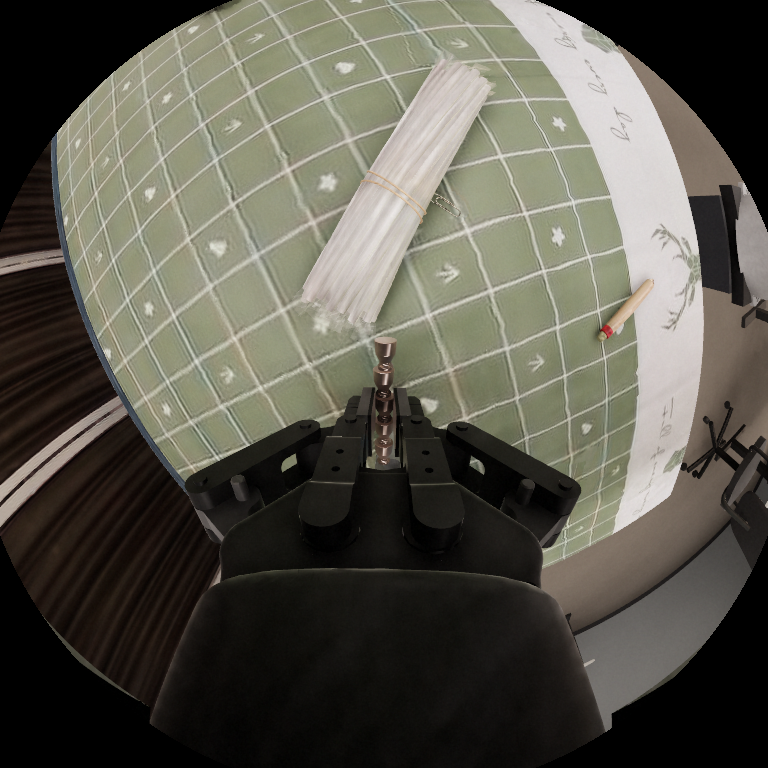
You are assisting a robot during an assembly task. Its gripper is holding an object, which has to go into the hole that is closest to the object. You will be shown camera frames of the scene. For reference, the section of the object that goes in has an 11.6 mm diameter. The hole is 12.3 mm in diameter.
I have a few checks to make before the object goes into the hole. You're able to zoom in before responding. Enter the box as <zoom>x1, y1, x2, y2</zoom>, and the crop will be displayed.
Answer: <zoom>340, 400, 440, 500</zoom>
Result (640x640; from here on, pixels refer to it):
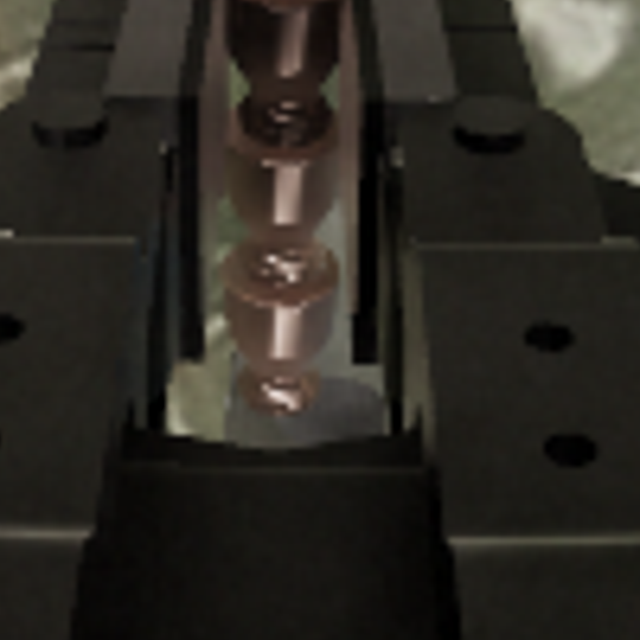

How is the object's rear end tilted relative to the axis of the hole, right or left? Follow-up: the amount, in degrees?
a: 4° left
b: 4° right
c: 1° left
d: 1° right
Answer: a

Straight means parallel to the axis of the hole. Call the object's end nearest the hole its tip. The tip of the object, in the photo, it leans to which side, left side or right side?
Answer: right
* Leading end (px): (279, 392)
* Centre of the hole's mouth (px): (332, 412)
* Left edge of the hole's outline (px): (272, 405)
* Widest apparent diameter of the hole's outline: 120 px
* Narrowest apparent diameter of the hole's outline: 74 px
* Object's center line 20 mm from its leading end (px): (280, 232)
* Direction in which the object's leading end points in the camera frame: [-0.01, 0.90, 0.43]
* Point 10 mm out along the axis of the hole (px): (343, 335)
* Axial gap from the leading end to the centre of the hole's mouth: 3.7 mm
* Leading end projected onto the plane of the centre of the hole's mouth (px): (275, 420)
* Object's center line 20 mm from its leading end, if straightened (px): (298, 228)
